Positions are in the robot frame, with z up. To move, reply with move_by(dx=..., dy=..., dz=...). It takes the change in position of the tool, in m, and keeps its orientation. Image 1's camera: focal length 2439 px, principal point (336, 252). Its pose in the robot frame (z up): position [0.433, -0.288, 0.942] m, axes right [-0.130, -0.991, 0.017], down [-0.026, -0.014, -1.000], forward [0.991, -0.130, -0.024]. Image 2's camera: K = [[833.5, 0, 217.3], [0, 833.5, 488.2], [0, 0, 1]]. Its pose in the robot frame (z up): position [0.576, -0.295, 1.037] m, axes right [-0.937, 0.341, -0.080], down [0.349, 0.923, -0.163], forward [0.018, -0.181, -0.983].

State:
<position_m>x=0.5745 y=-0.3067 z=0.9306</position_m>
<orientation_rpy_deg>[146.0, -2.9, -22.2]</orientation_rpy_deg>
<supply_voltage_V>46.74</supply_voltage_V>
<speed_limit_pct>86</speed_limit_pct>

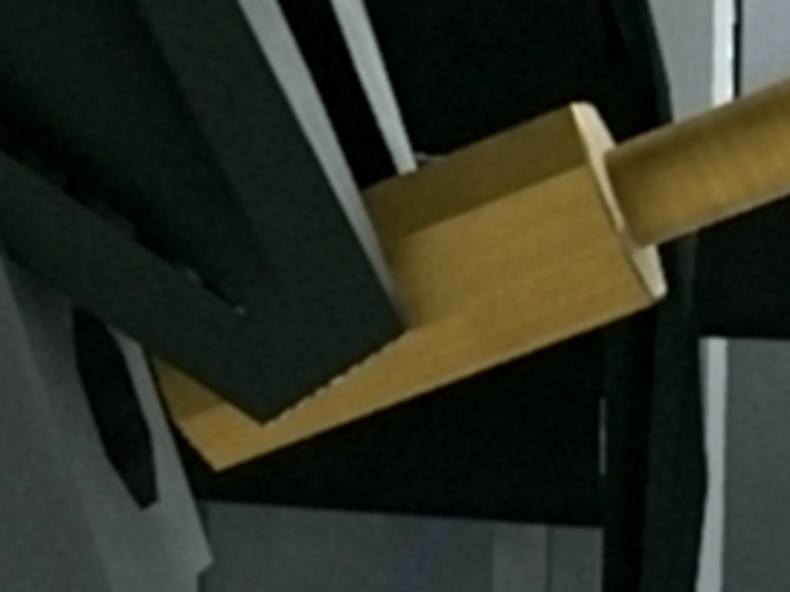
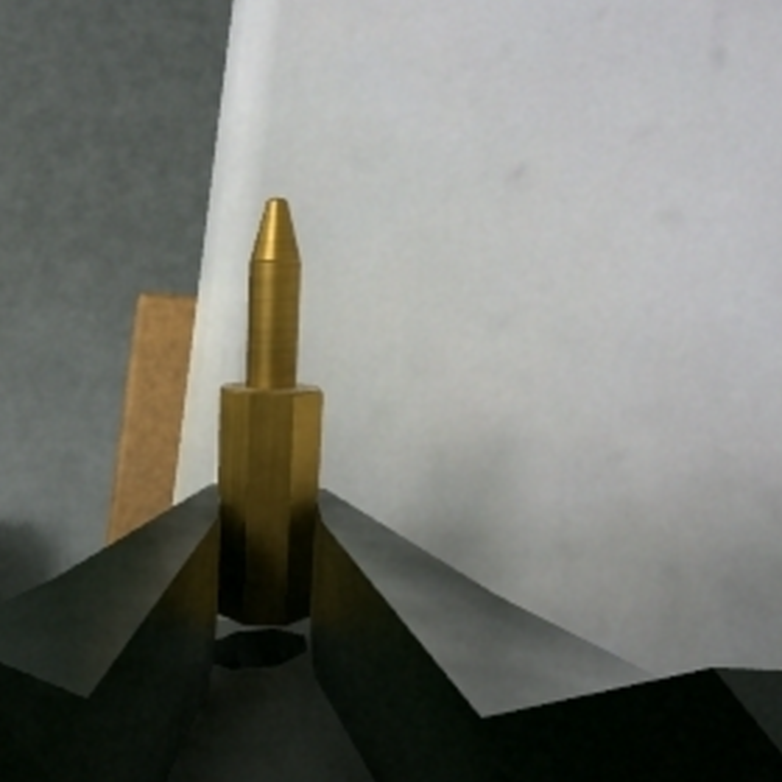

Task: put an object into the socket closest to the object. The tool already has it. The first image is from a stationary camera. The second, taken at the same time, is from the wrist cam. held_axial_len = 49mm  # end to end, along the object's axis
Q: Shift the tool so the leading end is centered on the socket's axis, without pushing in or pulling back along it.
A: move_by(dx=0.0015, dy=-0.0005, dz=-0.0004)
